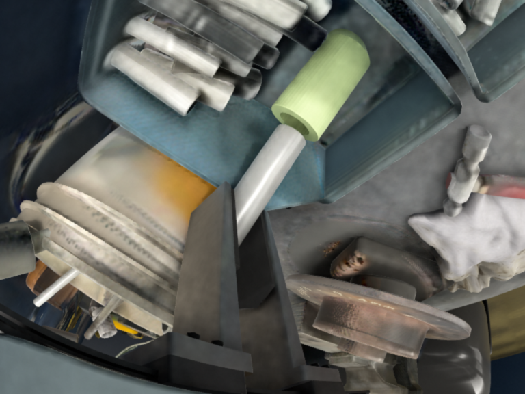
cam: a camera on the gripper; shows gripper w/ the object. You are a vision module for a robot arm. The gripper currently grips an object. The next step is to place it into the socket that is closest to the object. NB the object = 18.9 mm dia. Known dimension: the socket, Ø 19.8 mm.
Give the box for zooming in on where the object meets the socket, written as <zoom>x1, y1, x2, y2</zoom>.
<zoom>180, 50, 360, 230</zoom>
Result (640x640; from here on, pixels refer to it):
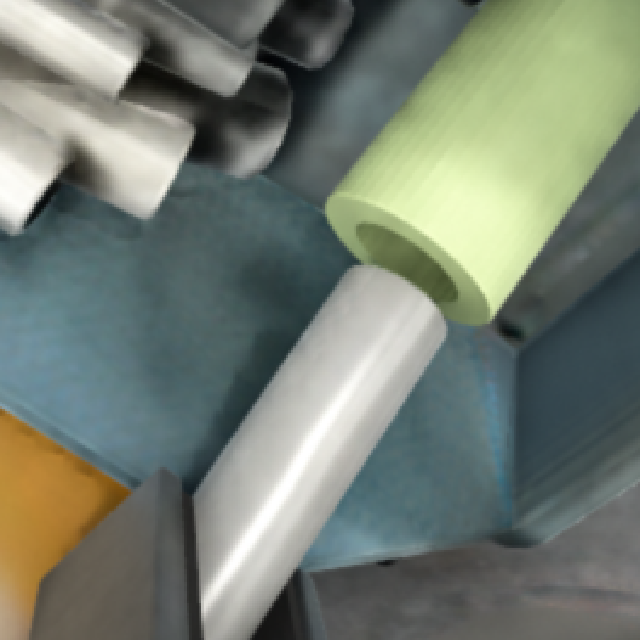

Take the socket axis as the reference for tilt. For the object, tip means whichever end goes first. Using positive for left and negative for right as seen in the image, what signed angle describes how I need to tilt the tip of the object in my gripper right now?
-2°

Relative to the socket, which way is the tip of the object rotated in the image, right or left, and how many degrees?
Left, 2 degrees

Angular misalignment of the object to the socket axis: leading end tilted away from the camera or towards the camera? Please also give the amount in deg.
6° away

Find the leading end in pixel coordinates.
(399, 299)

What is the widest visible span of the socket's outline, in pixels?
125

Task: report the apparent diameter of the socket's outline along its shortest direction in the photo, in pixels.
38

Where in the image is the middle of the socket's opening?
(406, 263)

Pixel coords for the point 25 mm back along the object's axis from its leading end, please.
(315, 425)

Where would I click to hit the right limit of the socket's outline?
(456, 300)

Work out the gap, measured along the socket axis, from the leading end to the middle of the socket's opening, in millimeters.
5.3

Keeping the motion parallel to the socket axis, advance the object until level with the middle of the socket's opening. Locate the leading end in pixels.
(417, 274)

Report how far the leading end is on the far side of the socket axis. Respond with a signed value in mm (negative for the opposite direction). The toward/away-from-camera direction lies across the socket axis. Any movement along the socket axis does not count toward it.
1.5

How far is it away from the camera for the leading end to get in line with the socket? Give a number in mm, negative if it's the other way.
-1.5
